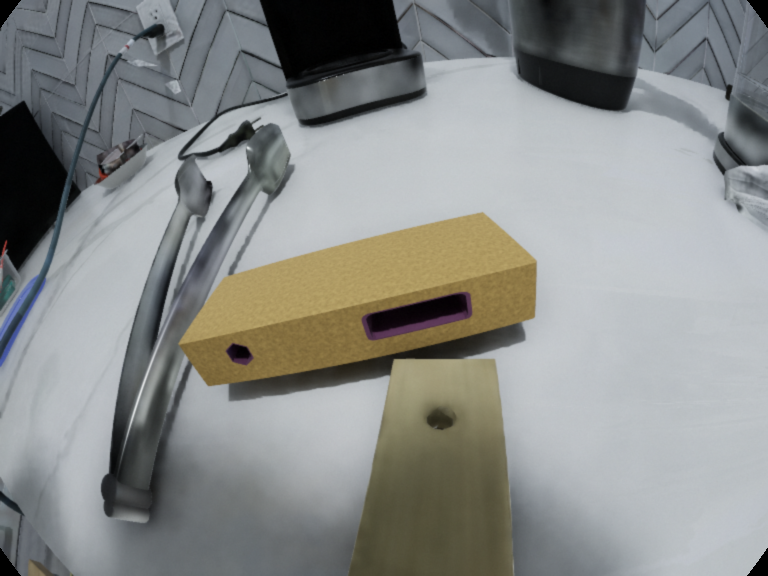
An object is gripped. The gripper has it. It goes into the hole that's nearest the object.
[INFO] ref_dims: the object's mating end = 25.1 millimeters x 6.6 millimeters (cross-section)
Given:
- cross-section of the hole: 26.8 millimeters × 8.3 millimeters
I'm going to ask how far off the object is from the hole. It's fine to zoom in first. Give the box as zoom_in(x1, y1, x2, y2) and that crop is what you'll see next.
zoom_in(220, 126, 670, 576)
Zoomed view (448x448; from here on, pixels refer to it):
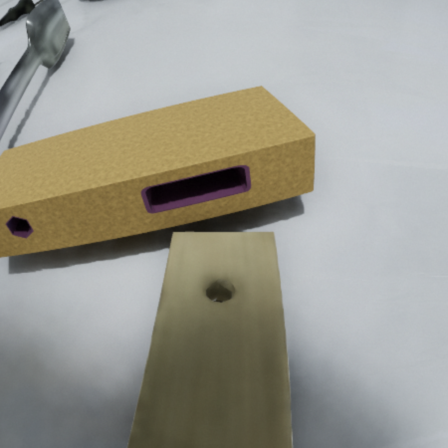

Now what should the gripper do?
Swing the object's rear end 10 deg to the right and 10 deg away from the viewer, pivoting on its leading end. Turn it 9 deg anticlockwise, as seen from its rear end. Shift the object 3.0 mm to the left and 7.9 mm toward the viewer. Then push it straight in.
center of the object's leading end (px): [223, 239]
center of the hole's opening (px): [197, 189]
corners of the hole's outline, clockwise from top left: [144, 188], [244, 165], [247, 190], [152, 212]
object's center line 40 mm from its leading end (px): [219, 388]
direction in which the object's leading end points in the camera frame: [0.16, -0.39, 0.91]
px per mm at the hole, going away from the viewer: 3.1
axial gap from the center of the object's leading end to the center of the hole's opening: 12.5 mm
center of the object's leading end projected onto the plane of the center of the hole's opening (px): [214, 208]
